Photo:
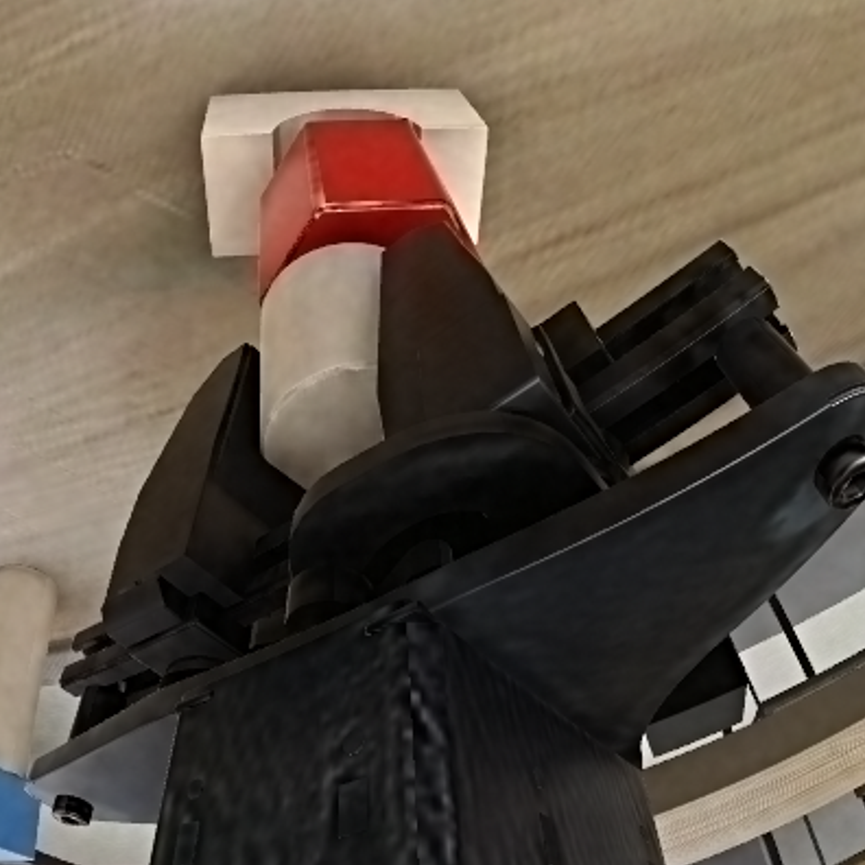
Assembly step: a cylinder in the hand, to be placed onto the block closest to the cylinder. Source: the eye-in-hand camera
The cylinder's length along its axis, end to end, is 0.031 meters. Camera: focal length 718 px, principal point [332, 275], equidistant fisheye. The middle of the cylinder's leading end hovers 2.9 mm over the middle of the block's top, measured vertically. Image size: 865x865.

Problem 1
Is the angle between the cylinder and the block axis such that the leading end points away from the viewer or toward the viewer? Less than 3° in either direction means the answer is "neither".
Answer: neither

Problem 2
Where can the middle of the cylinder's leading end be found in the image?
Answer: [347, 316]

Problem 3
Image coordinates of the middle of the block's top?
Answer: [380, 302]

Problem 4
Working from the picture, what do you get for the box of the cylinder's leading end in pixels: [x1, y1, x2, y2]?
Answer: [261, 240, 432, 382]

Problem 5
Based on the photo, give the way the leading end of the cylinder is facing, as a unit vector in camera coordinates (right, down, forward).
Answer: [-0.07, -0.52, 0.85]

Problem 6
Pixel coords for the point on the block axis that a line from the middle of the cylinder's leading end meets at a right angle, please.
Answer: [382, 312]

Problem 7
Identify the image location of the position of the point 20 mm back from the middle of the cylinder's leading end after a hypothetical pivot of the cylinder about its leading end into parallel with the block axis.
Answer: [361, 395]

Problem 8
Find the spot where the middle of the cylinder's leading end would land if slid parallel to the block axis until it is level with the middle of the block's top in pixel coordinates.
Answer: [346, 306]

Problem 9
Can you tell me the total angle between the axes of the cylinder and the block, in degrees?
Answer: 0
